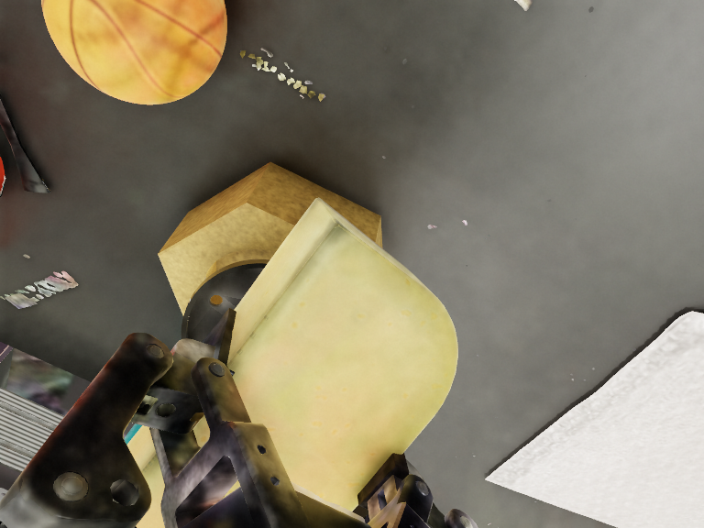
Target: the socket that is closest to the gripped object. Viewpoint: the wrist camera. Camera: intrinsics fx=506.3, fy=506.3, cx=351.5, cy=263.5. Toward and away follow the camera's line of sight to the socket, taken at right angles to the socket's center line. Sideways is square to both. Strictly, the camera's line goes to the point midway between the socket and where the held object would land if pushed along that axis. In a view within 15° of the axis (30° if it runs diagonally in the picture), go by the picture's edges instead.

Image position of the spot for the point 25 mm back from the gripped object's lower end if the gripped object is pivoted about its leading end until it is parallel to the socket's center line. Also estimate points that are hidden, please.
(242, 369)
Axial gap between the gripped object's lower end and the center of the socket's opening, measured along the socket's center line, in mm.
18.7 mm
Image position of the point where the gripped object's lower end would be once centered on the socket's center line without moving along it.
(260, 332)
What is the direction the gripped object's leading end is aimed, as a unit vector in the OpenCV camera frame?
[-0.17, -0.31, 0.93]
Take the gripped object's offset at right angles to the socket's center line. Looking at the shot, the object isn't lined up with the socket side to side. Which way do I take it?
Right
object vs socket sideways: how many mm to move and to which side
1.4 mm, right
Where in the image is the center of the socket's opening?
(271, 305)
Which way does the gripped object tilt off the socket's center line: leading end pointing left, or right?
Left
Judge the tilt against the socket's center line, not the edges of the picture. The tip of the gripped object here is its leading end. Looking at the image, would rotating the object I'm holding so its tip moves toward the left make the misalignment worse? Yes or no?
Yes
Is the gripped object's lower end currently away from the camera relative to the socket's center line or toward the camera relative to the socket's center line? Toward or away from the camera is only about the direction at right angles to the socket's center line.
Toward
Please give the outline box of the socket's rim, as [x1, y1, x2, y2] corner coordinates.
[203, 249, 340, 352]
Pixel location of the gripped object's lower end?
(259, 327)
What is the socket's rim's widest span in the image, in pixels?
142
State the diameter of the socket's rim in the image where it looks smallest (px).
96
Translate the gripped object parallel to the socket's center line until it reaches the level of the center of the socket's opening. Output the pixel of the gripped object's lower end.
(270, 300)
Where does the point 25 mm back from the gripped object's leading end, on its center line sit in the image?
(259, 353)
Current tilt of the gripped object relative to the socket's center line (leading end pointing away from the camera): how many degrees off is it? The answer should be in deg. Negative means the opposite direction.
27
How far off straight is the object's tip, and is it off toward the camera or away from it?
27°, away from the camera
